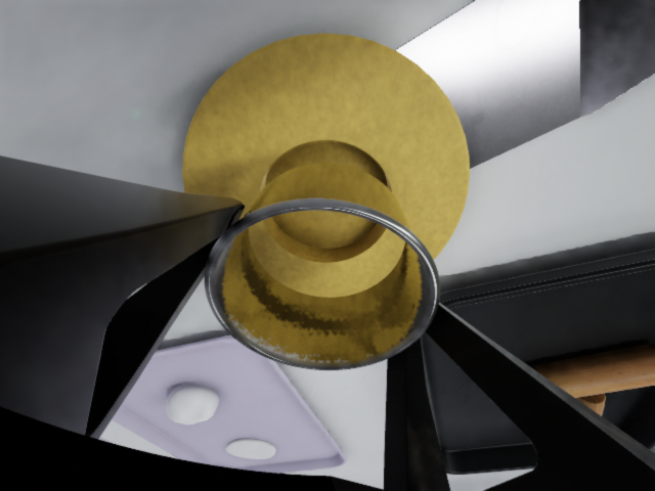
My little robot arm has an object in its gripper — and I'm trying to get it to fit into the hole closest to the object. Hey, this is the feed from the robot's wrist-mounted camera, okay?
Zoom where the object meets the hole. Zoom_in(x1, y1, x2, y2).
zoom_in(160, 100, 440, 380)
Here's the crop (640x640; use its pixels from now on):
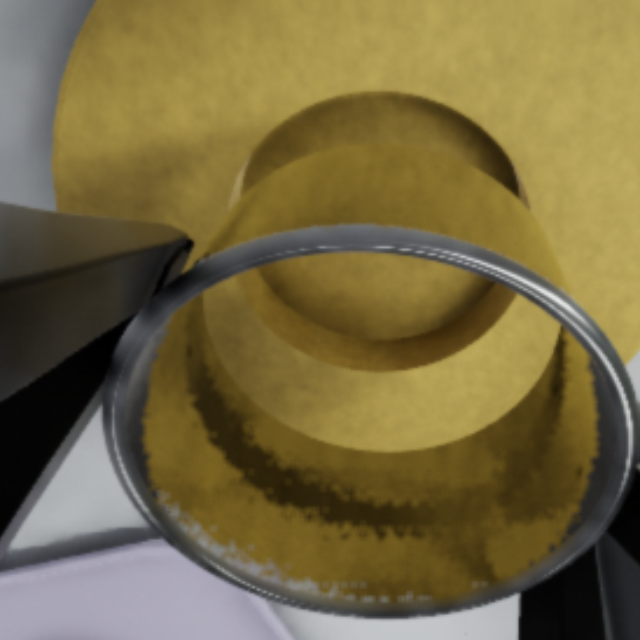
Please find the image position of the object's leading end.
(380, 324)
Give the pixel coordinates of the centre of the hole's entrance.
(379, 251)
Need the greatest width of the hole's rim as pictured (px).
306
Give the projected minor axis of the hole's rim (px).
279
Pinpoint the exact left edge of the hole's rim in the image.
(227, 247)
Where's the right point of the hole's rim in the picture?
(530, 255)
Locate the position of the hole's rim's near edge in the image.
(382, 91)
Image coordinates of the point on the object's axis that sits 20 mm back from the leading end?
(374, 396)
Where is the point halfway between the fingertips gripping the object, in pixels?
(377, 371)
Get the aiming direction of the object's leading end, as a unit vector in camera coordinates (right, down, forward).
[0.05, -0.57, 0.82]
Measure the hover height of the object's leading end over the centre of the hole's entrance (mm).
28
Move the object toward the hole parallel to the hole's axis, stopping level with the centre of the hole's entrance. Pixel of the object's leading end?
(382, 255)
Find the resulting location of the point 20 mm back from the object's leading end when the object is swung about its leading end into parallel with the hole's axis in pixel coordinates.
(379, 396)
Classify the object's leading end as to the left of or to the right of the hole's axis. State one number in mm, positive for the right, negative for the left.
1
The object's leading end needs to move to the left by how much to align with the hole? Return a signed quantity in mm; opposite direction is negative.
1
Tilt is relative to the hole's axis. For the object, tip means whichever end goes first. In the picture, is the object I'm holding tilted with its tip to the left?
No
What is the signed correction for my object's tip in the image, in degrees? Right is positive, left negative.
-2°
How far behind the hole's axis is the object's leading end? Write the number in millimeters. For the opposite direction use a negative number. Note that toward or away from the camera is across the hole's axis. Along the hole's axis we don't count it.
1
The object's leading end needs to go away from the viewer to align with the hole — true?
no
